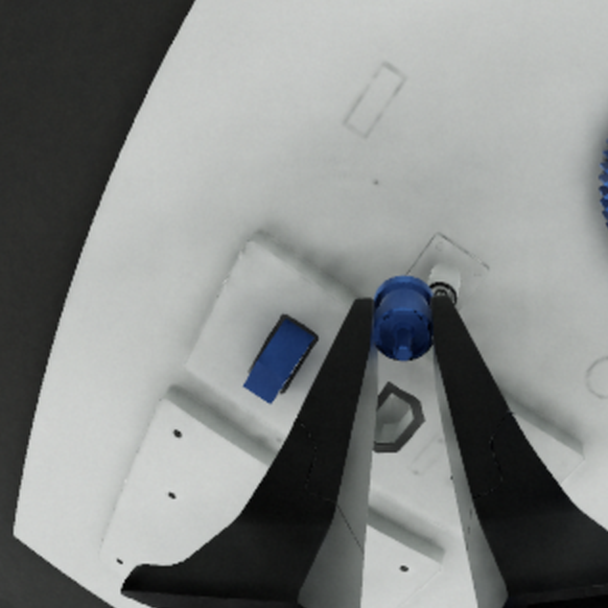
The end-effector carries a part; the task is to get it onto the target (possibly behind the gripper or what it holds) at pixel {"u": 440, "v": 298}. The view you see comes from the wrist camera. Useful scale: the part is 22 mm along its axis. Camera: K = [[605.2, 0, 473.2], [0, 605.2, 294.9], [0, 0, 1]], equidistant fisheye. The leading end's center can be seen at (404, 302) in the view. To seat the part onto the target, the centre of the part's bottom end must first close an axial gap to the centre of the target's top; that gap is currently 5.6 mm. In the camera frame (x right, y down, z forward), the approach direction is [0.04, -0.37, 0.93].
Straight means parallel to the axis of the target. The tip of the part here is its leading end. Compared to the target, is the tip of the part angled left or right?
Left.
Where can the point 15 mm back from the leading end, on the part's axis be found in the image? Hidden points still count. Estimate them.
(403, 335)
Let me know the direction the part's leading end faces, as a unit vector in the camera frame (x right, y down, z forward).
[-0.09, -0.47, 0.88]
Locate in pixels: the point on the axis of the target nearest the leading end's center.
(437, 307)
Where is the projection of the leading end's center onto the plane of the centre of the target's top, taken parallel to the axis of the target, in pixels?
(407, 293)
